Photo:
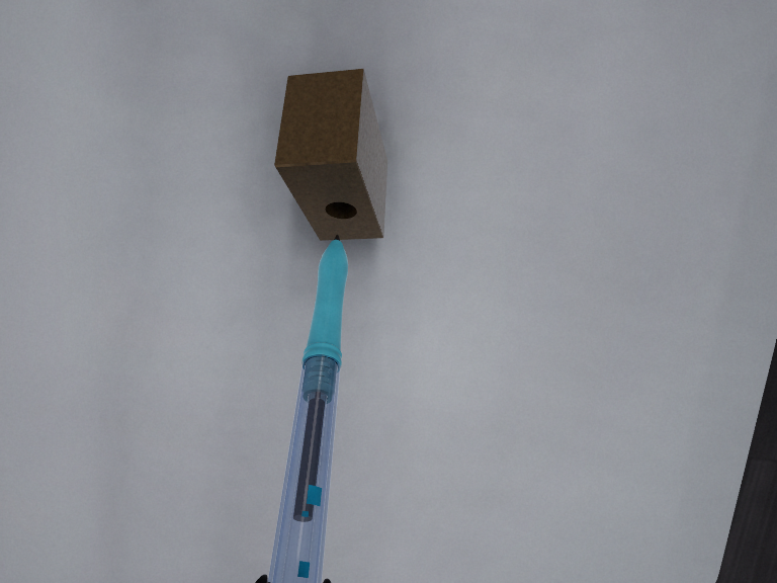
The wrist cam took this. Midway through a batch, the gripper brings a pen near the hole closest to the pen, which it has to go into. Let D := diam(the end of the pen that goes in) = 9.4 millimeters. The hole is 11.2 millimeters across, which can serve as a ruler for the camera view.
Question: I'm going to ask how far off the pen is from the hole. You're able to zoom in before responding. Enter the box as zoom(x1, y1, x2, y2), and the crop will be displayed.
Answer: zoom(240, 160, 400, 320)
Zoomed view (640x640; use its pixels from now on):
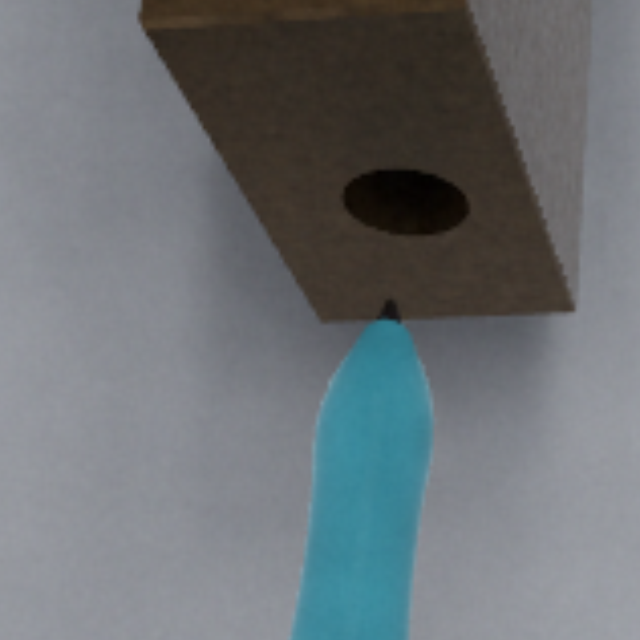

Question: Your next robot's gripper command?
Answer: Swing the pen's rear end 23° away from the camera, pivoting on its leading end. Move the pen 2 mm away from the camera. Then guide it straight in.

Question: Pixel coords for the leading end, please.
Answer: x=391, y=299

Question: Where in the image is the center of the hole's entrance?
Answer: x=405, y=203

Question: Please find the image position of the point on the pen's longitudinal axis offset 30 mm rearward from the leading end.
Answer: x=360, y=553

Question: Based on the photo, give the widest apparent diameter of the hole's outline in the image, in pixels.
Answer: 127 px

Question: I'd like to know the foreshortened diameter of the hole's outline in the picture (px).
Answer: 65 px

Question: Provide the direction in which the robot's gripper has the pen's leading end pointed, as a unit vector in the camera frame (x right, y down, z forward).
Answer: [0.01, -0.71, 0.70]

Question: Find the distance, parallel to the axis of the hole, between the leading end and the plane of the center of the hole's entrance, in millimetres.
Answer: 11 mm

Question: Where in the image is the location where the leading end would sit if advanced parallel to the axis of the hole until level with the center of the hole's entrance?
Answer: x=401, y=190

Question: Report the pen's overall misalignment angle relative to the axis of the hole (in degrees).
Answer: 23°
